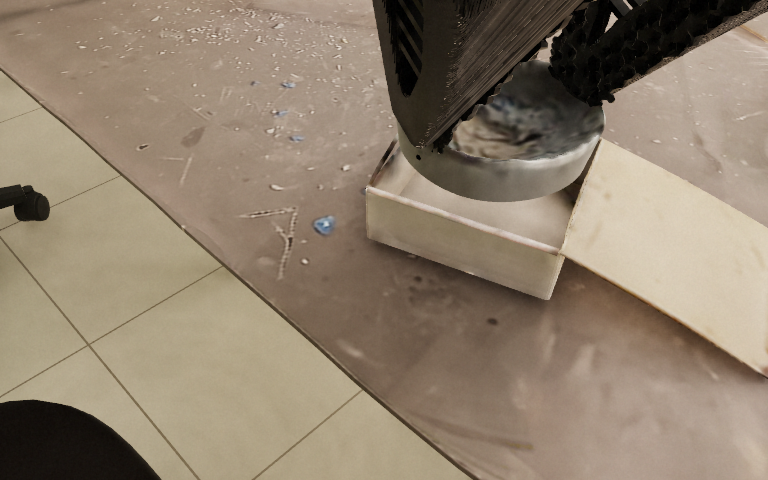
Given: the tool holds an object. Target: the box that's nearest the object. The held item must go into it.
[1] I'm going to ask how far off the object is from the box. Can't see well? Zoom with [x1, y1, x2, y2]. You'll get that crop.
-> [340, 0, 750, 410]
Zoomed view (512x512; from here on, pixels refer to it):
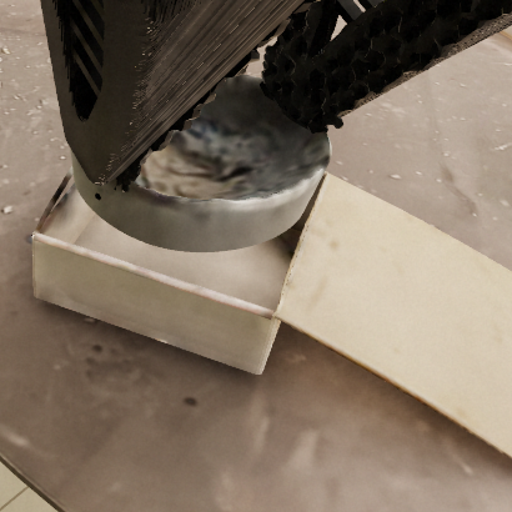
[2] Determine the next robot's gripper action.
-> Move the object 0.9 mm right and 3.7 mm farther from the camera. Then slide it straight in.
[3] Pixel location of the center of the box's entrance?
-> (189, 204)
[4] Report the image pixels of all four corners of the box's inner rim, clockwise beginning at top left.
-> (123, 122), (328, 175), (274, 311), (35, 235)
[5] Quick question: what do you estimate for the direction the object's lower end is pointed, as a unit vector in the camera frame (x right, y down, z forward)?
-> [-0.03, 0.71, 0.70]
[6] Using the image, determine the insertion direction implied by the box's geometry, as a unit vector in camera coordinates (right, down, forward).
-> [-0.01, 0.72, 0.70]
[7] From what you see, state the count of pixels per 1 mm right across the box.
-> 4.5
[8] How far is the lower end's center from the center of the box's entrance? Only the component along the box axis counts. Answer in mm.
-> 8.3 mm
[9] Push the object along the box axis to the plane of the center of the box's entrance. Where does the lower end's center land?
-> (183, 213)
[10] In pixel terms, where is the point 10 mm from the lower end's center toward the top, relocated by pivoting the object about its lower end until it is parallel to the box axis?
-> (194, 142)
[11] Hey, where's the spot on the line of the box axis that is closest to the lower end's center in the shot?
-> (194, 173)
